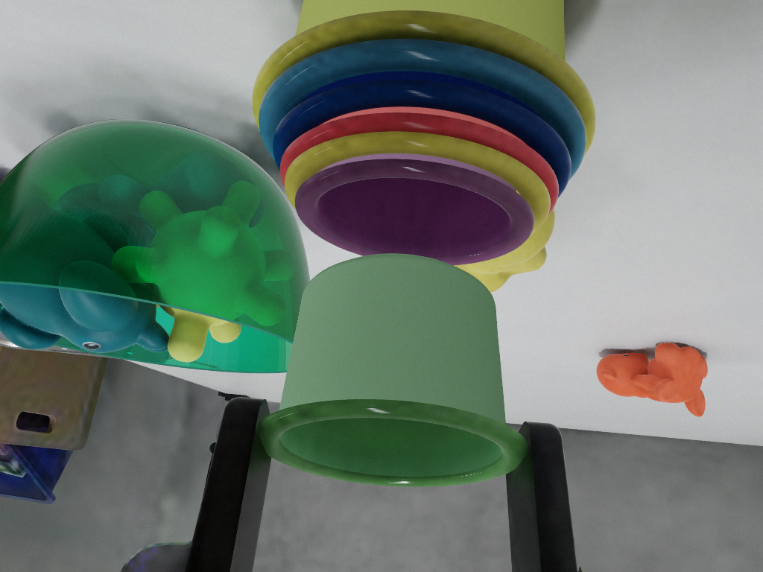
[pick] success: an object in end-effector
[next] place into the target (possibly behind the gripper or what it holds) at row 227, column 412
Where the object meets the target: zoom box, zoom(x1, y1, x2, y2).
zoom(160, 120, 590, 550)
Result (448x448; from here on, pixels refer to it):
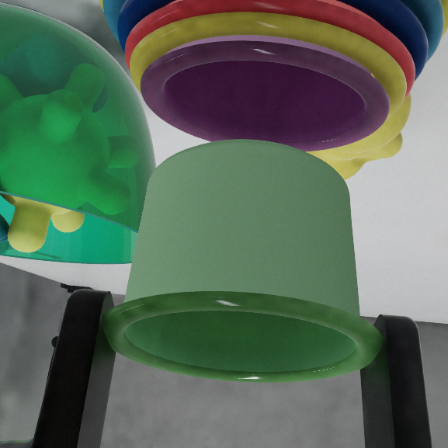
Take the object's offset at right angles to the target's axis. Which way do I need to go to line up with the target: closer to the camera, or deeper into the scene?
Deeper into the scene.
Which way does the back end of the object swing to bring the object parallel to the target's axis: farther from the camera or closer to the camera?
farther
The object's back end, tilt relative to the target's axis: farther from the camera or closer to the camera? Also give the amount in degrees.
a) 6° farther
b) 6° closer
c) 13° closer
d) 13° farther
c
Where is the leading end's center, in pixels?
(248, 188)
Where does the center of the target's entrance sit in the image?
(262, 111)
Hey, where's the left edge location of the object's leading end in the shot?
(153, 181)
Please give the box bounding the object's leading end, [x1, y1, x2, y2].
[153, 134, 344, 229]
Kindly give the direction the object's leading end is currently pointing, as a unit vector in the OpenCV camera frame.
[0.06, -0.86, 0.51]
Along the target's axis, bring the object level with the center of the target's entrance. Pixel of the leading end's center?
(257, 104)
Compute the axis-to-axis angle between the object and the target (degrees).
13
